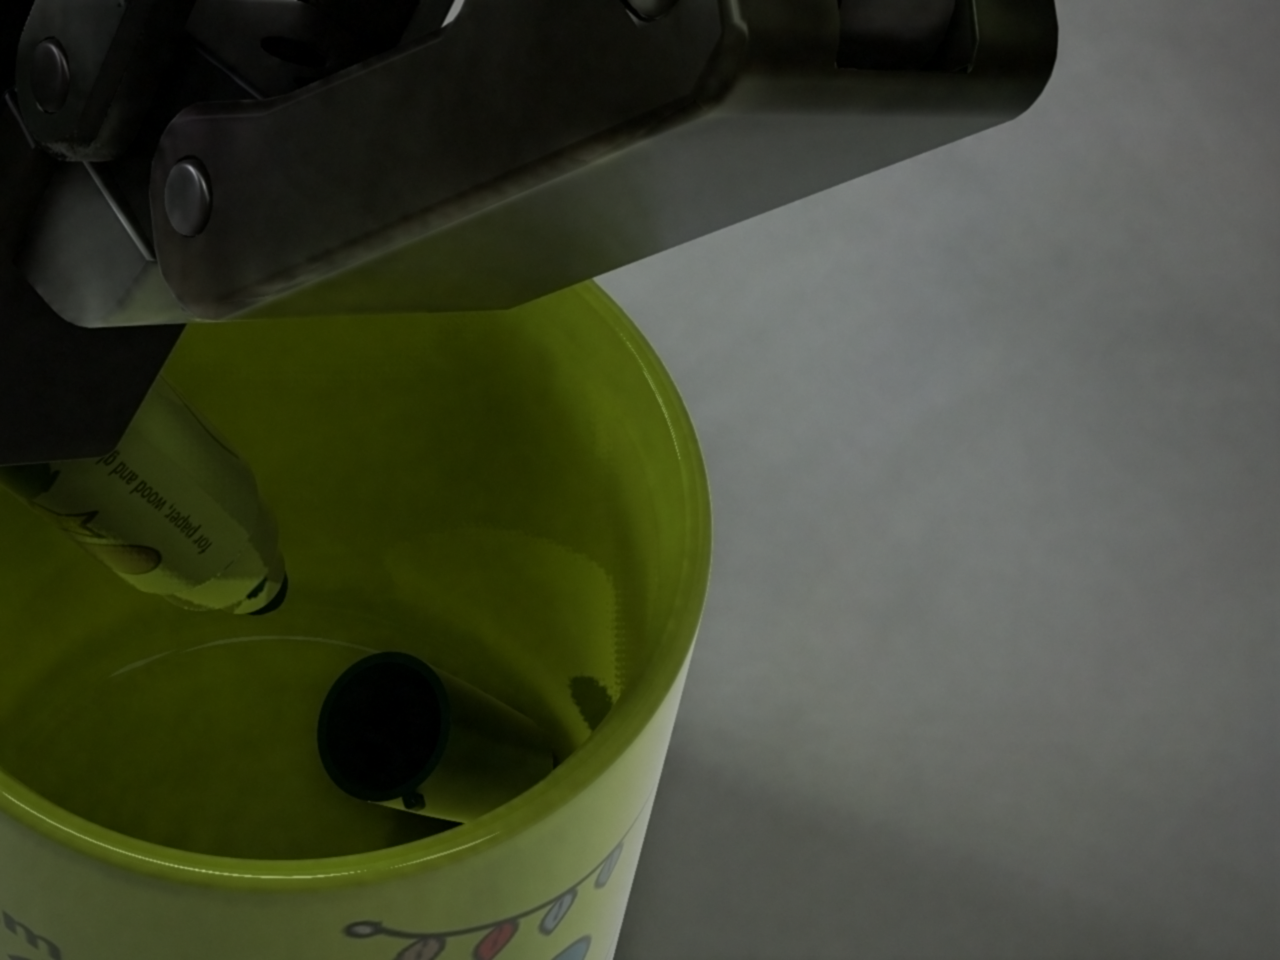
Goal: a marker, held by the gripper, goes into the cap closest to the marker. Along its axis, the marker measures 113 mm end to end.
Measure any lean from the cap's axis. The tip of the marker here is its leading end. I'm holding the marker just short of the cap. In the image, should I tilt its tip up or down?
Up

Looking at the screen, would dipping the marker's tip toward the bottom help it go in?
No

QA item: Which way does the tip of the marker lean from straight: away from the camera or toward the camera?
The tip leans 6.2° away from the camera.

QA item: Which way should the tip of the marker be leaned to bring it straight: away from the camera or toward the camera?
The tip should be leaned 6.2° toward the camera.

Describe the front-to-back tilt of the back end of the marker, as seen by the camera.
Leaning toward the camera

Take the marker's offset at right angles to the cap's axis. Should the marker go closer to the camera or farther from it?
Farther

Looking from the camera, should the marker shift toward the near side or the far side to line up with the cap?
Far side

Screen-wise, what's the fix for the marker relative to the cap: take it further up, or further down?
Take it further down on the screen.
